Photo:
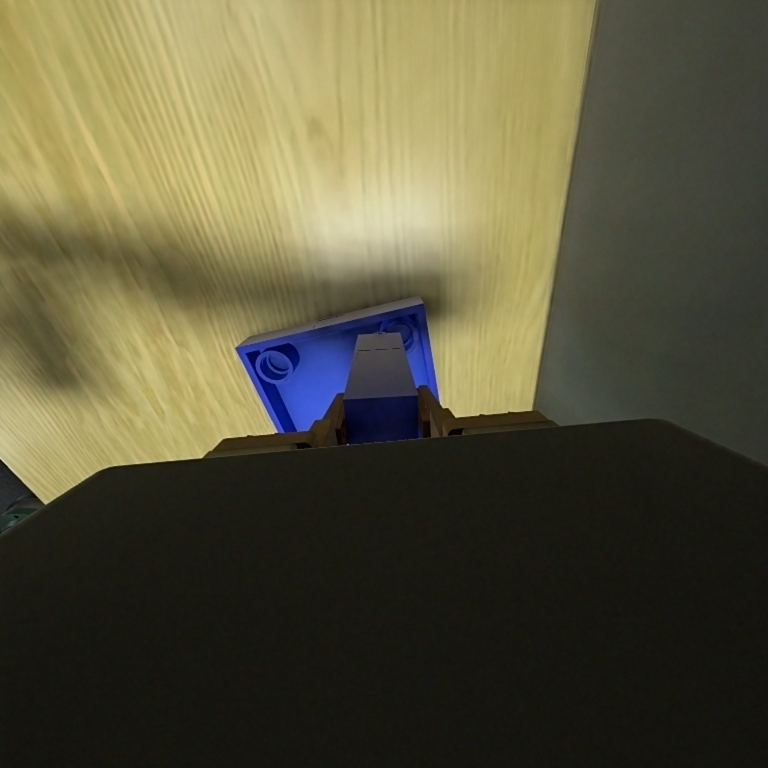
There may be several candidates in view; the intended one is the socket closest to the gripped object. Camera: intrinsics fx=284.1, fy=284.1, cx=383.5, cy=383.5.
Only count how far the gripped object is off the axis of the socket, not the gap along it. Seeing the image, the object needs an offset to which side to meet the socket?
The right
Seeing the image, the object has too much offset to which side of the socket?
The left
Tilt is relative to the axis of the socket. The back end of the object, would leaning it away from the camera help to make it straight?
Yes
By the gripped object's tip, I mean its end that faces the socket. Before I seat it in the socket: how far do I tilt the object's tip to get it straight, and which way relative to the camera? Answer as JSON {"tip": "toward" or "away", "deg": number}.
{"tip": "toward", "deg": 3}
